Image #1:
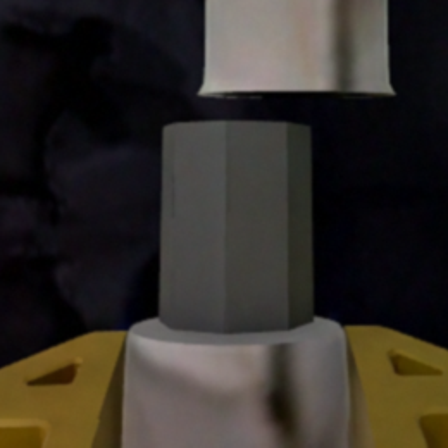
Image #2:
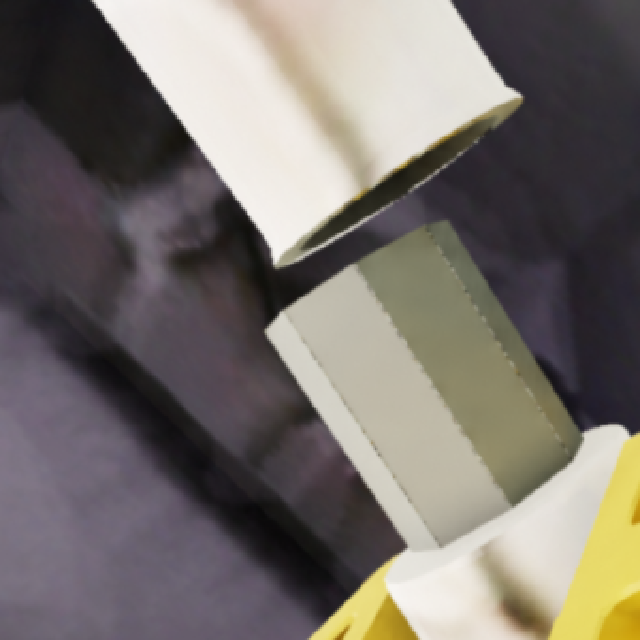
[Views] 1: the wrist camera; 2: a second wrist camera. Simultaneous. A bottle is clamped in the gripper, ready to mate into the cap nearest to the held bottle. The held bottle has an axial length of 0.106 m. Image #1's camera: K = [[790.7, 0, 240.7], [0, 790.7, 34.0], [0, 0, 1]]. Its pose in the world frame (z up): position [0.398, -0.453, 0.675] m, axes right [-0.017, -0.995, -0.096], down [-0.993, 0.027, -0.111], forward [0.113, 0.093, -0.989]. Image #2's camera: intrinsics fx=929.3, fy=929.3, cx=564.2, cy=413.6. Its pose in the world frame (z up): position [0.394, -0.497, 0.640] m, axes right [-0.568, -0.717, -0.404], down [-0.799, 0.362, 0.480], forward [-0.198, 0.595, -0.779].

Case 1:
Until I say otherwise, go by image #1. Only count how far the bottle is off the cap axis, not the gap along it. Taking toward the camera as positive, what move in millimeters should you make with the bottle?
-2 mm
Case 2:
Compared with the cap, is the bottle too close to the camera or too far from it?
Too close
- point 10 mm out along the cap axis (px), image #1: (296, 179)
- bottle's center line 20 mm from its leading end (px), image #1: (237, 304)
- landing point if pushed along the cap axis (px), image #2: (329, 235)
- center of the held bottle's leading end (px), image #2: (356, 273)
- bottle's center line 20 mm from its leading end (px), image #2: (488, 476)
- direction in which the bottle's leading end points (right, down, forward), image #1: [-0.01, -0.98, 0.20]
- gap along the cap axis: 4 mm
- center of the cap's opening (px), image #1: (296, 95)
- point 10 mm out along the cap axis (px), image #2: (473, 290)
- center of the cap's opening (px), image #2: (400, 183)
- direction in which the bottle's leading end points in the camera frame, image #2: [-0.53, -0.84, -0.13]
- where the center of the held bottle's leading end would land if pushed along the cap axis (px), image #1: (236, 94)
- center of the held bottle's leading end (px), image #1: (236, 125)
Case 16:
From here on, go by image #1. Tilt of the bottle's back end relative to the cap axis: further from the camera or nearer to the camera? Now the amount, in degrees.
nearer, 5°
